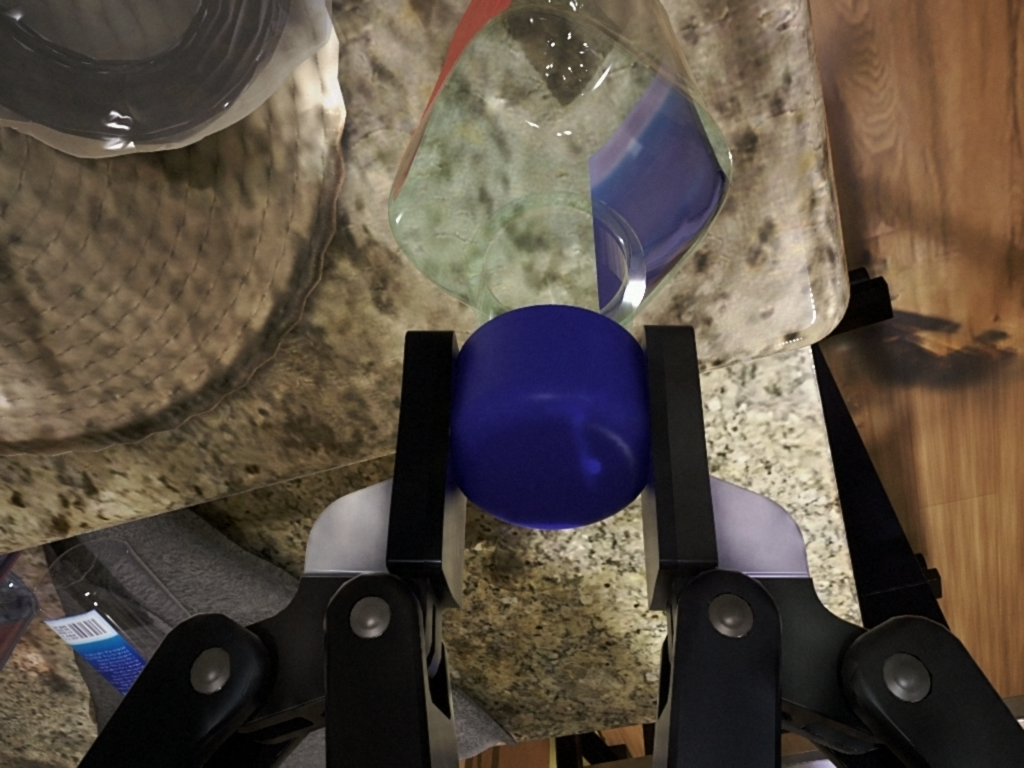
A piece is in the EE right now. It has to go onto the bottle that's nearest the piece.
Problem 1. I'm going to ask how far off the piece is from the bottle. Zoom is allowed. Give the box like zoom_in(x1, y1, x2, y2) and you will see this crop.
zoom_in(310, 190, 730, 610)
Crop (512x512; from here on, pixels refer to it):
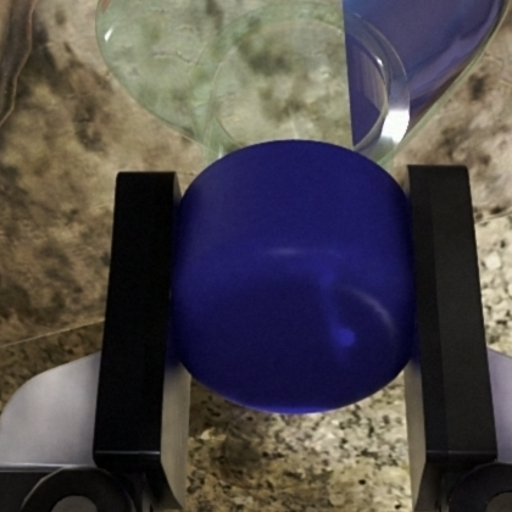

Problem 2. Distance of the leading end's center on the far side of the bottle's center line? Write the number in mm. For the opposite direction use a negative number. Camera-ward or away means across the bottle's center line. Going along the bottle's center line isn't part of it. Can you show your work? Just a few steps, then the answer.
Leading end at (294, 232), bottle at (297, 159)
Gap along the axis ≈ 6.4 mm
Pushed straight on, it lands at (294, 204)
Its miss has a component of 45.1 px further from the camera
Scale that way ≈ 6.2 px/mm
Offset = 45.1 / 6.2 = 7.3 mm
Final answer: 7.3

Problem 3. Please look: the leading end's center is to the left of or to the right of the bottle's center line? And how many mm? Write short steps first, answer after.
Leading end at (294, 232), bottle at (297, 159)
Gap along the axis ≈ 6.4 mm
Pushed straight on, it lands at (294, 204)
Its miss has a component of 2.1 px to the left
Scale that way ≈ 7.45 px/mm
Offset = 2.1 / 7.45 = 0.3 mm
Final answer: 0.3 mm left

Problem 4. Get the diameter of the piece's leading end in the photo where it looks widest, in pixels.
239

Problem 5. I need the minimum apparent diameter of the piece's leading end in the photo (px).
175

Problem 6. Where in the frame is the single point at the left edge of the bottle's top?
(200, 158)

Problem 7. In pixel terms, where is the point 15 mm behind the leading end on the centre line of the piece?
(293, 317)

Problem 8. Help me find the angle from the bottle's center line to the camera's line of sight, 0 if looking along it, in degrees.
32

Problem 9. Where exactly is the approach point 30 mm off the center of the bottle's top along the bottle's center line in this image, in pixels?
(295, 309)

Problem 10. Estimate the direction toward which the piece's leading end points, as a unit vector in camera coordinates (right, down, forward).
[0.04, -0.68, 0.73]

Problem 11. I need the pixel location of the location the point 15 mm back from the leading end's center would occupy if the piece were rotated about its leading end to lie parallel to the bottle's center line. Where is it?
(292, 308)
